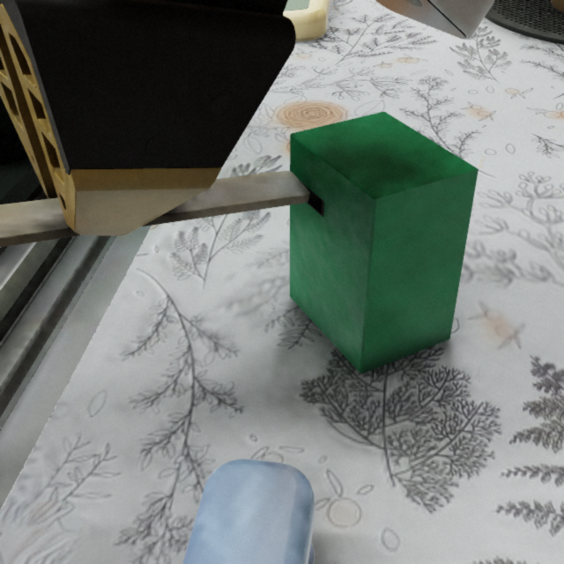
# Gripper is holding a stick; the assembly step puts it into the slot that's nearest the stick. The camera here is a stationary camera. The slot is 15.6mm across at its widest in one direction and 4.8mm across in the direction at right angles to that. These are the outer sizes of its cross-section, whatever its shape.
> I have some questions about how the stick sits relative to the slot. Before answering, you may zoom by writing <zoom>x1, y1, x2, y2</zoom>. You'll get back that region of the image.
<zoom>150, 80, 370, 300</zoom>
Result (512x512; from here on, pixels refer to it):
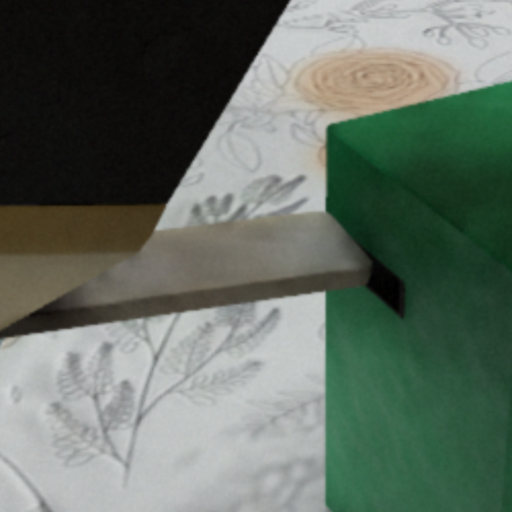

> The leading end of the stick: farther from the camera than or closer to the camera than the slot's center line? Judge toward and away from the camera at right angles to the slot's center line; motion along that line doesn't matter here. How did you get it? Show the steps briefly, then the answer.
Leading end at x=350, y=246, slot at x=369, y=271
Gap along the axis ≈ 2.8 mm
Pushed straight in, it lands at x=369, y=241
Its miss has a component of 7.7 px closer to the camera
Scale that way ≈ 3.38 px/mm
Offset = 7.7 / 3.38 = 2.3 mm
Answer: Closer

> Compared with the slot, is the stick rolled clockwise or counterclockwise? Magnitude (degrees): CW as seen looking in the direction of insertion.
Clockwise, 9 deg

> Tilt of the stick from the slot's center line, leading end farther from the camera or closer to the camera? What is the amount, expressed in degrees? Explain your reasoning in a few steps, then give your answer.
If it were straight, the stick would be seen about 64° from end-on
It's seen about 59° from end-on
Its back end leans 64 - 59 = 5° closer to the camera, so its leading end points farther from the camera
Answer: Farther, 5 deg

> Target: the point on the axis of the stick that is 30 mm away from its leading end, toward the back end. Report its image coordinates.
x=144, y=273

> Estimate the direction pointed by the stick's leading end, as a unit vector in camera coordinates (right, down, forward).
[0.86, -0.17, 0.48]

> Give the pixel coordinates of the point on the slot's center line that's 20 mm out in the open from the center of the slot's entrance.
x=235, y=308
